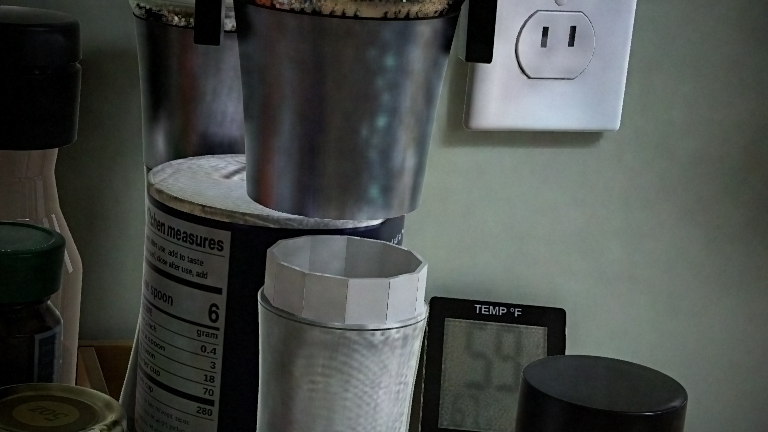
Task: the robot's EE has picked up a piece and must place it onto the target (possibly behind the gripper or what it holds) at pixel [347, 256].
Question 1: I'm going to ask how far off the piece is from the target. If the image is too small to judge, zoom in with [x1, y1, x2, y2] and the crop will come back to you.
[130, 0, 520, 390]
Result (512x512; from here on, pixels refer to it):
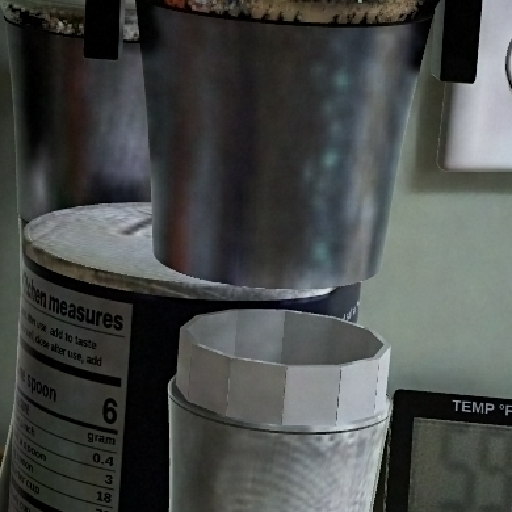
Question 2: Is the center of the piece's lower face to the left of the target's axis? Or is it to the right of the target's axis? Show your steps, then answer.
Lower end at (267, 257), target at (285, 336)
Gap along the axis ≈ 15.1 mm
Pushed straight on, it lands at (261, 327)
Its miss has a component of 24.7 px to the left
Scale that way ≈ 4.77 px/mm
Offset = 24.7 / 4.77 = 5.2 mm
So: left
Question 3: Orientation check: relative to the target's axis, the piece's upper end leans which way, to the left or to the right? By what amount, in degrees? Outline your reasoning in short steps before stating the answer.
Lower end at (267, 257)
50 mm back along its center line: (283, 20)
If it were straight, that would be at (288, 19)
The difference has a component of 4.7 px to the left
At about 4.93 px/mm, that's 4.7 / 4.93 = 1.0 mm
Its upper end leans asin(1.0 / 50) = 1° that way, so its lower end points to the right
So: left, 1 degree
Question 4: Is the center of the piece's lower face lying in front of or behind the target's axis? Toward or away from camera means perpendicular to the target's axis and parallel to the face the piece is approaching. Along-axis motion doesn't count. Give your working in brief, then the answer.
Lower end at (267, 257), target at (285, 336)
Gap along the axis ≈ 15.1 mm
Pushed straight on, it lands at (261, 327)
Its miss has a component of 7.0 px away from the viewer
Scale that way ≈ 1.28 px/mm
Offset = 7.0 / 1.28 = 5.5 mm
So: behind
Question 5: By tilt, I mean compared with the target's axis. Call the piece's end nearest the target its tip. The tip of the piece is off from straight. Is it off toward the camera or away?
away
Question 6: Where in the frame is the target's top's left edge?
(180, 327)
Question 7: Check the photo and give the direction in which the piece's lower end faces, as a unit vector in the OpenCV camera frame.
[-0.07, 0.96, 0.27]
